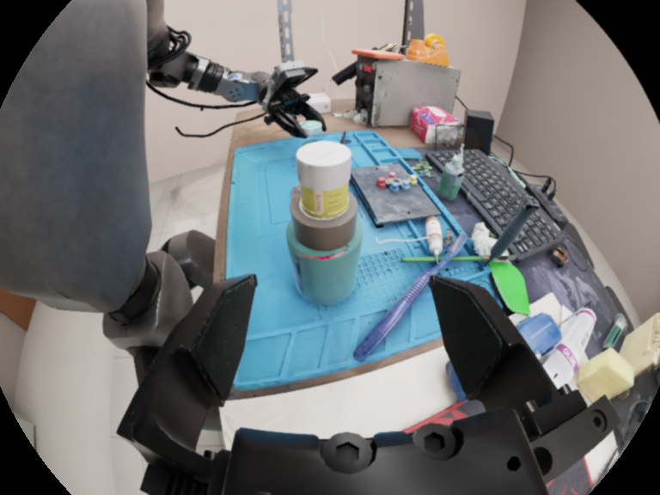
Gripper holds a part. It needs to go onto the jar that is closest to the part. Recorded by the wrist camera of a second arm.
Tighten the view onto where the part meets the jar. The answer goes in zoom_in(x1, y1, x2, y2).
zoom_in(270, 80, 370, 180)
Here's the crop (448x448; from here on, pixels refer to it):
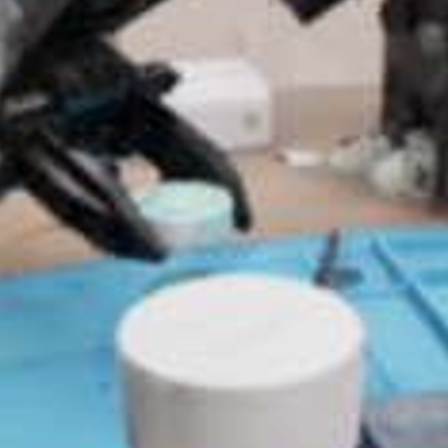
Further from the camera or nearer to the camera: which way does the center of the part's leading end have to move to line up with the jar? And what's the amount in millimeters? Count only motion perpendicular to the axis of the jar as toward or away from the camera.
Hard to tell from this view: probably between 15 mm nearer and 0 mm. I'd look again from closer, or from another side.
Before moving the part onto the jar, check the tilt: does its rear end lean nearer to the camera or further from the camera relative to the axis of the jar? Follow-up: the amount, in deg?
Nearer, 1°
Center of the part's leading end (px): [181, 229]
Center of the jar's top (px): [188, 289]
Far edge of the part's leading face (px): [180, 210]
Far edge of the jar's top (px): [187, 271]
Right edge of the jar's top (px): [231, 286]
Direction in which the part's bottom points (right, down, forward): [0.00, 0.64, 0.77]
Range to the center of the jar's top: 42.7 cm
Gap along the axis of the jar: 24 mm
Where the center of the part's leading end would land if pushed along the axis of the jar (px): [184, 287]
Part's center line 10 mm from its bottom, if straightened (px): [180, 204]
